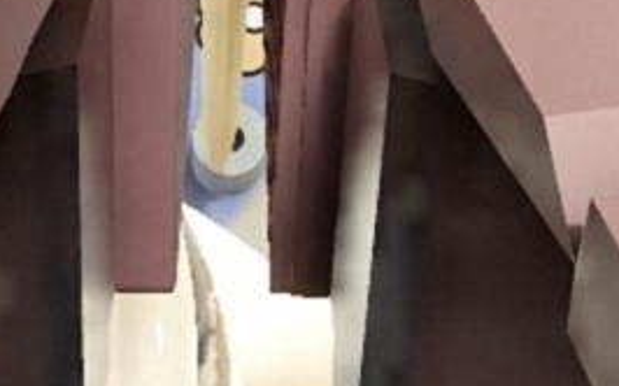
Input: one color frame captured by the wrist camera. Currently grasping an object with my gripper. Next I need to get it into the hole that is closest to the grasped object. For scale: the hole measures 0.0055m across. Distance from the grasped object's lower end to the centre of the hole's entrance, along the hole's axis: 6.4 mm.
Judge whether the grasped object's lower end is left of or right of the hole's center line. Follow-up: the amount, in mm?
2.0 mm left
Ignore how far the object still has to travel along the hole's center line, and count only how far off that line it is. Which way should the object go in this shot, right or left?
It should go right.
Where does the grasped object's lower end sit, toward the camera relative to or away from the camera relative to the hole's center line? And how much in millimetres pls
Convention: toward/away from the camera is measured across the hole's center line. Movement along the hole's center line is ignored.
7.1 mm toward
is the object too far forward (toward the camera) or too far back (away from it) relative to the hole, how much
too far forward, 7.1 mm
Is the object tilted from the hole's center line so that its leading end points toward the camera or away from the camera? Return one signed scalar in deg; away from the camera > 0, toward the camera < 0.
-2.3
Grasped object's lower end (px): [217, 165]
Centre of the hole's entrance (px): [230, 138]
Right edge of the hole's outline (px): [244, 139]
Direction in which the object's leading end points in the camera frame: [-0.07, 0.47, 0.88]
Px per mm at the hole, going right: 5.2
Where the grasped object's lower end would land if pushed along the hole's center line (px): [217, 173]
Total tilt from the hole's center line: 2.3°
